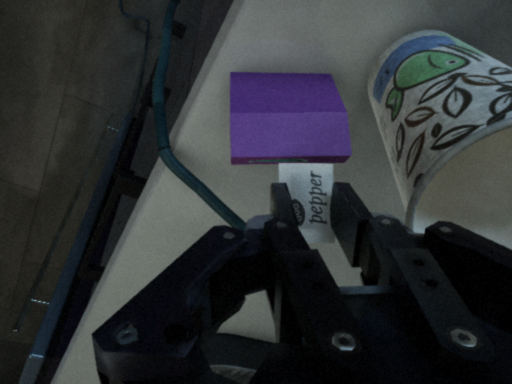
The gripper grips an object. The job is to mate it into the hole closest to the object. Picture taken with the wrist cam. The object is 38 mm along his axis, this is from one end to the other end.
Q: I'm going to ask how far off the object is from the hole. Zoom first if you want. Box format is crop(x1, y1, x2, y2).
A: crop(160, 90, 360, 290)
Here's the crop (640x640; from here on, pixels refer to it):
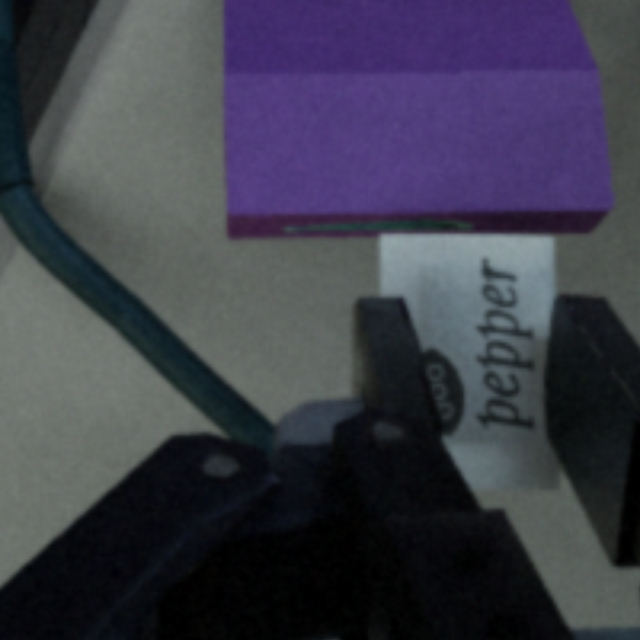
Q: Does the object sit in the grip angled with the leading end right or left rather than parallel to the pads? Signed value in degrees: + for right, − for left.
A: 1
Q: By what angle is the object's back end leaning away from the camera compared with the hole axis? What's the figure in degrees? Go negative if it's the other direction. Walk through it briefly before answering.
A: If it were straight, the object would be seen about 71° from end-on
It's seen about 78° from end-on
Its back end leans 78 - 71 = 7° away from the camera, so its leading end points towards the camera
Final answer: 7
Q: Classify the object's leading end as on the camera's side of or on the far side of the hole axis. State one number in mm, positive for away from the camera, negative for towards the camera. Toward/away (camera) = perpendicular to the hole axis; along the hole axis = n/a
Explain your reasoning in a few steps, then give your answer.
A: Leading end at [467, 234], hole at [374, 225]
Gap along the axis ≈ 6.4 mm
Pushed straight in, it lands at [464, 194]
Its miss has a component of 23.3 px towards the camera
Scale that way ≈ 2.19 px/mm
Offset = 23.3 / 2.19 = 10.6 mm
Final answer: -10.6
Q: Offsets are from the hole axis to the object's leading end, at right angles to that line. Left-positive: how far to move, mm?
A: 14.3 mm
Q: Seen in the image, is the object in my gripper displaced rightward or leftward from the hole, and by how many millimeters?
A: Rightward, 14.3 mm
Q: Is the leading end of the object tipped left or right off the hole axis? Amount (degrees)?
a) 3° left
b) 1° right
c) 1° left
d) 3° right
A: d
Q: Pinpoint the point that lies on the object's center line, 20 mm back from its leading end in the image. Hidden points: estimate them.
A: [470, 366]
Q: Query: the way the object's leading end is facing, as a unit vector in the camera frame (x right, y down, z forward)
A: [0.00, -0.99, 0.14]
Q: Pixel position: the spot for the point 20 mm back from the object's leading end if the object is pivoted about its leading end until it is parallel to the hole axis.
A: [478, 363]
